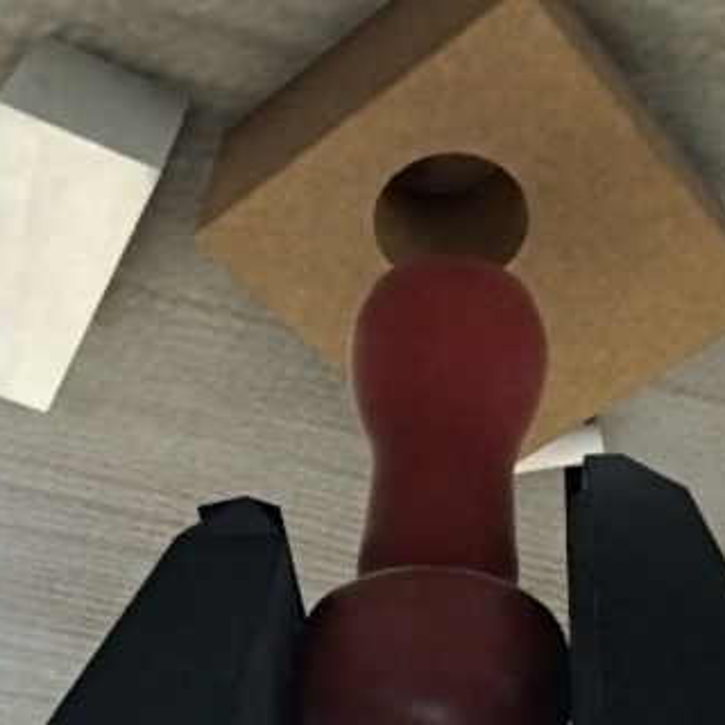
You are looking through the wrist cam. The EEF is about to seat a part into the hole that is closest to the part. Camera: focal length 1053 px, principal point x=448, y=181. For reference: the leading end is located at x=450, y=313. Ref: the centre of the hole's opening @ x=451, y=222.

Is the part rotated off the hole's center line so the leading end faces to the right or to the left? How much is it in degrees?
Right, 6 degrees
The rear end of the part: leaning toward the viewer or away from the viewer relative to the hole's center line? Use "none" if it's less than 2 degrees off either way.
Away
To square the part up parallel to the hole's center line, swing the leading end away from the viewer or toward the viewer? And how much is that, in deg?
Away, 12 degrees
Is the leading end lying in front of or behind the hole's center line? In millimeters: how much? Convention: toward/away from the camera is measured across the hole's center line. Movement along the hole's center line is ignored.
In front, 9 mm
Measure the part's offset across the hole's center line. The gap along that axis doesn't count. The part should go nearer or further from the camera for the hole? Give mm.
Further, 9 mm.
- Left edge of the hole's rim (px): x=373, y=229
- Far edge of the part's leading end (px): x=458, y=369
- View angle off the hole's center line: 31 degrees
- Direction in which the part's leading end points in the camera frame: [0.04, -0.67, 0.75]
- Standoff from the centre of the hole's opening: 38 mm
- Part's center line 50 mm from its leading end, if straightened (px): x=479, y=645
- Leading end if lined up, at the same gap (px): x=466, y=368
